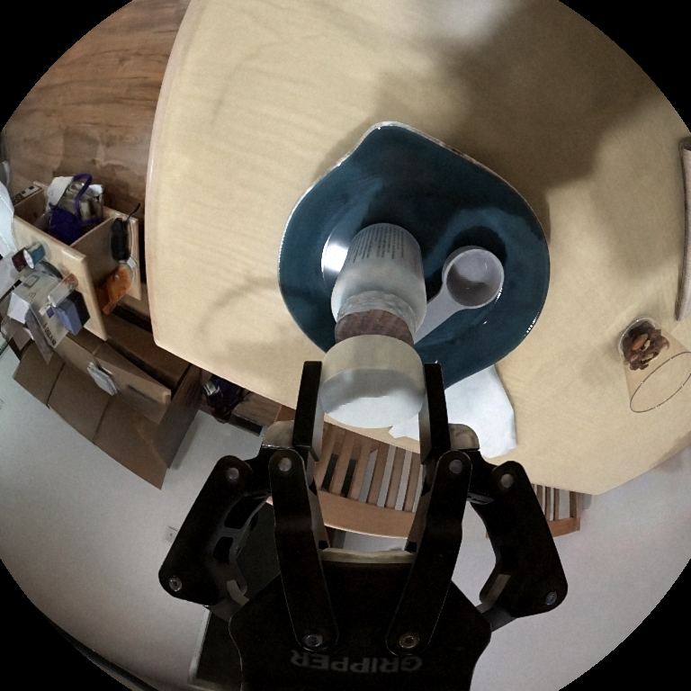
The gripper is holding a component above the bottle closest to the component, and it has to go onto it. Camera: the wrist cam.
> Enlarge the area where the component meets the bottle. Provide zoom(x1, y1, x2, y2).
zoom(270, 280, 440, 450)
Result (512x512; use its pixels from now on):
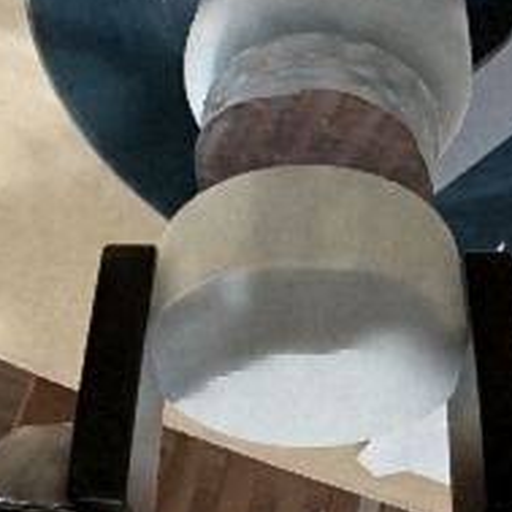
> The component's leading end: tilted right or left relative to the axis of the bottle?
left
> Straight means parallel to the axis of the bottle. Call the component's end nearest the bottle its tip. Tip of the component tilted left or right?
Left
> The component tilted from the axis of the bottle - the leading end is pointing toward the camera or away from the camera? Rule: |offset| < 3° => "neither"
neither
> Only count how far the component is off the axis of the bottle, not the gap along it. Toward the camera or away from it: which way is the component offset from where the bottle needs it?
Away
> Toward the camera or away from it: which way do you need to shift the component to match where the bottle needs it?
Toward
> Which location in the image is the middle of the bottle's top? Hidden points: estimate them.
(314, 185)
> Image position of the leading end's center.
(307, 275)
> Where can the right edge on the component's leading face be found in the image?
(455, 284)
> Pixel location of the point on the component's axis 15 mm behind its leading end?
(306, 360)
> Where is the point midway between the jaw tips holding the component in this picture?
(306, 274)
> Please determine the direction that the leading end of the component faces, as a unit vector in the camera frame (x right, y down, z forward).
[0.07, -0.70, 0.71]
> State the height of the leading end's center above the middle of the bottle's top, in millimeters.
12.7 mm
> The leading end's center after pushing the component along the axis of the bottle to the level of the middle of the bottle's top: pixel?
(316, 212)
